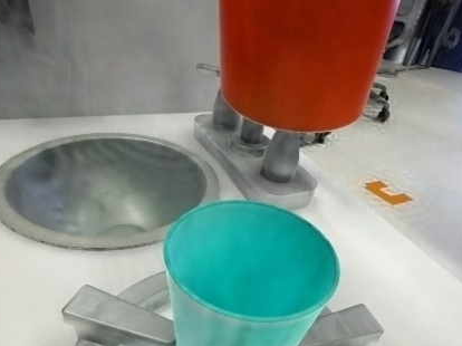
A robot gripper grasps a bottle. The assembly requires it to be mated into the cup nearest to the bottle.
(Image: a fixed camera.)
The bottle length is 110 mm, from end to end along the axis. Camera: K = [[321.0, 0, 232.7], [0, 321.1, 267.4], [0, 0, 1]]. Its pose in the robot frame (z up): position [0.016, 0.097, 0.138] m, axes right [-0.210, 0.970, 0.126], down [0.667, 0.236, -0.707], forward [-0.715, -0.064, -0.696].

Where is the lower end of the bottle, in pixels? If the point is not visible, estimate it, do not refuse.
(290, 99)

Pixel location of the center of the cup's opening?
(253, 248)

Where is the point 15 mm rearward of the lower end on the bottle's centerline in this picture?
(305, 25)

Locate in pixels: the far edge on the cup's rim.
(263, 204)

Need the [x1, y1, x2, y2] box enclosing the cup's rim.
[169, 201, 335, 316]

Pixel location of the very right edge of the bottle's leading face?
(361, 110)

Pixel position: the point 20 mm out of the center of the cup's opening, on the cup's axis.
(267, 184)

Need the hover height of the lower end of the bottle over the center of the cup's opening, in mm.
33.2 mm

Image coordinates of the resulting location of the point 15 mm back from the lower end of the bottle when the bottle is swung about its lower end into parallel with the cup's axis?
(308, 24)

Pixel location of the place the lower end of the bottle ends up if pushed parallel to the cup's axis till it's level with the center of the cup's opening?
(264, 210)

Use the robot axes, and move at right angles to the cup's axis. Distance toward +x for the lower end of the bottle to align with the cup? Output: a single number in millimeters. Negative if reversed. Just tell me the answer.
19.6

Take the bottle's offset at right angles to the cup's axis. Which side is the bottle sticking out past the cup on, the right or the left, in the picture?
right

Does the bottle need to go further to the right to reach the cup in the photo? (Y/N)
N

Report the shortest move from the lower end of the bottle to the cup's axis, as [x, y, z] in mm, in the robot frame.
[19.6, -0.5, 0.0]

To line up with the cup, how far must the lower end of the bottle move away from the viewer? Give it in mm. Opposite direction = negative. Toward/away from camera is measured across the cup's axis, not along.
-19.6

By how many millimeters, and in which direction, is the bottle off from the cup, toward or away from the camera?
19.6 mm away from the camera

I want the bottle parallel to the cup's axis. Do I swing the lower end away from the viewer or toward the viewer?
toward

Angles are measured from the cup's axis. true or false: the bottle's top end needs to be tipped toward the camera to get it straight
false

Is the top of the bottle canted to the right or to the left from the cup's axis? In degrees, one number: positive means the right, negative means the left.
-1.9

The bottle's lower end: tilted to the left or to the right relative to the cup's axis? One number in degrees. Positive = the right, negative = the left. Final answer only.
1.9

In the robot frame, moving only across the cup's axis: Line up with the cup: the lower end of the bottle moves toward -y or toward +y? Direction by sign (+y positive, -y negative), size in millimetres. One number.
-0.5

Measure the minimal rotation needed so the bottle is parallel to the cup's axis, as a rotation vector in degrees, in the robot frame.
[-2, -7, 0]
